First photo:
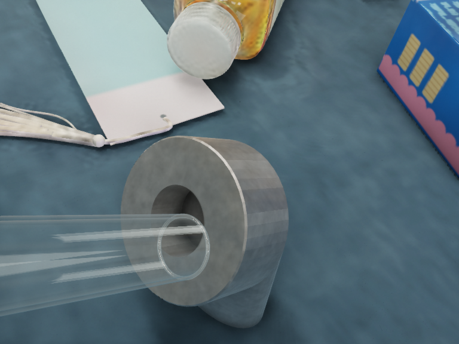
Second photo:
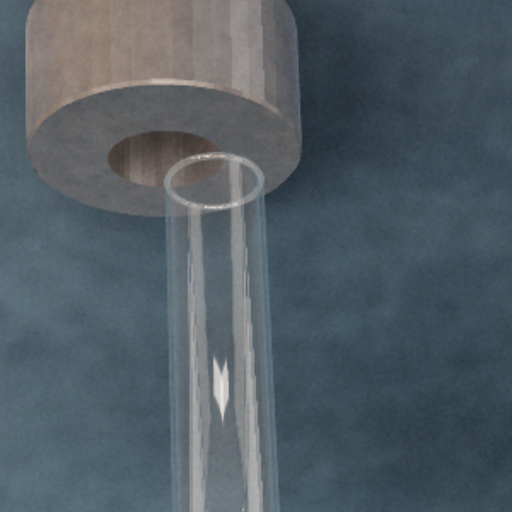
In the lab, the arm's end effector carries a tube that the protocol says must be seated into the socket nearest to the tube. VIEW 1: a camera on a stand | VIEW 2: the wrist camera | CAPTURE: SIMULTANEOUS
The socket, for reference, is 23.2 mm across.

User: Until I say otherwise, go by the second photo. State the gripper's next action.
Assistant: Swing the tube's tail end 6 deg farther from the camera, pivoting on its leading end. Move the tube 0.97 cm left and 0.13 cm closer to the camera. Then guide it straight in.
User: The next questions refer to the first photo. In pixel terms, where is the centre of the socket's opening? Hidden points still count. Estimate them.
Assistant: (176, 220)
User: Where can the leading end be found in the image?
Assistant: (183, 246)
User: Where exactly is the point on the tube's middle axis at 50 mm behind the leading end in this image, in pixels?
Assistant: (41, 261)
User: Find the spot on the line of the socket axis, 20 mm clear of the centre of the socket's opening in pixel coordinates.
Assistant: (128, 227)
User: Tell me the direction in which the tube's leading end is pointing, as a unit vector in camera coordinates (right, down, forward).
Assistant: [0.55, 0.07, 0.84]
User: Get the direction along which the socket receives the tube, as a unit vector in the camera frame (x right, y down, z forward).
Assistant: [0.60, -0.01, 0.80]
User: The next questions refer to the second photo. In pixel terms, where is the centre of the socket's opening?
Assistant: (165, 160)
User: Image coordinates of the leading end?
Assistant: (214, 180)
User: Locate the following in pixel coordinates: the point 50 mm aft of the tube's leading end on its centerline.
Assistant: (222, 417)
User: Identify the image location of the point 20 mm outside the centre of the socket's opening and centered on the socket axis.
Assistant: (168, 256)
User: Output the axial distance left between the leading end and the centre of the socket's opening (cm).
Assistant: 0.36 cm
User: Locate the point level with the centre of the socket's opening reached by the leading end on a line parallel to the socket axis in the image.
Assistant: (213, 162)
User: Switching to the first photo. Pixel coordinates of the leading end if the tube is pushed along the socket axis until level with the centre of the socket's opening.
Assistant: (191, 245)
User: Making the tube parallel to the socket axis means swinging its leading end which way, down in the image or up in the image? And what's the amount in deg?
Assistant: up, 3 deg
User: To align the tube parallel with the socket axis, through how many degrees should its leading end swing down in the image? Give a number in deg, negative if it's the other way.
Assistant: -3
